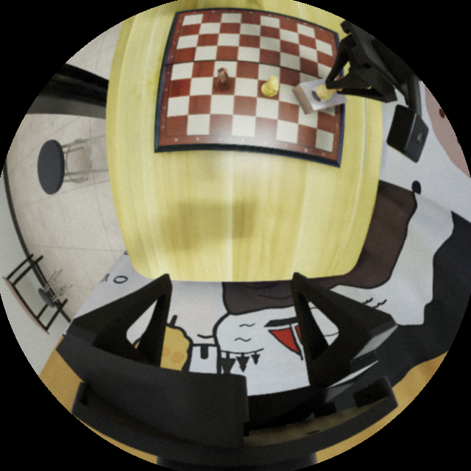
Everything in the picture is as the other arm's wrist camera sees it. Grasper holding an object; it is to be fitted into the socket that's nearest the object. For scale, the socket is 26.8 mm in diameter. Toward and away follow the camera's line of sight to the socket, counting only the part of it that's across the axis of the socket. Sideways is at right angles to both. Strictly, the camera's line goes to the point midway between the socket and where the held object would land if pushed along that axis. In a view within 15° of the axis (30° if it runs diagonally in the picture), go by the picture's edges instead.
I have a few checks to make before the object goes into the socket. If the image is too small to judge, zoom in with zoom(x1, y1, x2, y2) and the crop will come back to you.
zoom(270, 50, 370, 150)
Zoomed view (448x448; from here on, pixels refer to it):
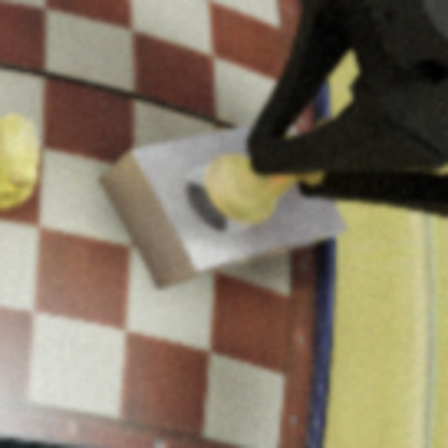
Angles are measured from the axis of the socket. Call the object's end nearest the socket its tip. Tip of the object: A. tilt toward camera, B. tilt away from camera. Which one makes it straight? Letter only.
B
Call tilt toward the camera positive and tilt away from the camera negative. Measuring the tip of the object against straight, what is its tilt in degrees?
+14°
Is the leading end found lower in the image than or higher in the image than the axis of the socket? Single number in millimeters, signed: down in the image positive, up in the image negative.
0.4
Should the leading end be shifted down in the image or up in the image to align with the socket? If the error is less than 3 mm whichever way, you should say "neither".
neither
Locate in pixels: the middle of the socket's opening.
(220, 198)
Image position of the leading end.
(232, 193)
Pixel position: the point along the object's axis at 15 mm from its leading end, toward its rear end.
(261, 178)
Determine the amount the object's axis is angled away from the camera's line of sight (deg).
52°
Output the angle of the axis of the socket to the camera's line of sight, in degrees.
36°
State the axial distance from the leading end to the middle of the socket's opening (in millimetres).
7.6 mm
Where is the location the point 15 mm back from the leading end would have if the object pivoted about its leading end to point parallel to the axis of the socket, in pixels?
(254, 181)
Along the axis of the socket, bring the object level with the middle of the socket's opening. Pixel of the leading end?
(221, 199)
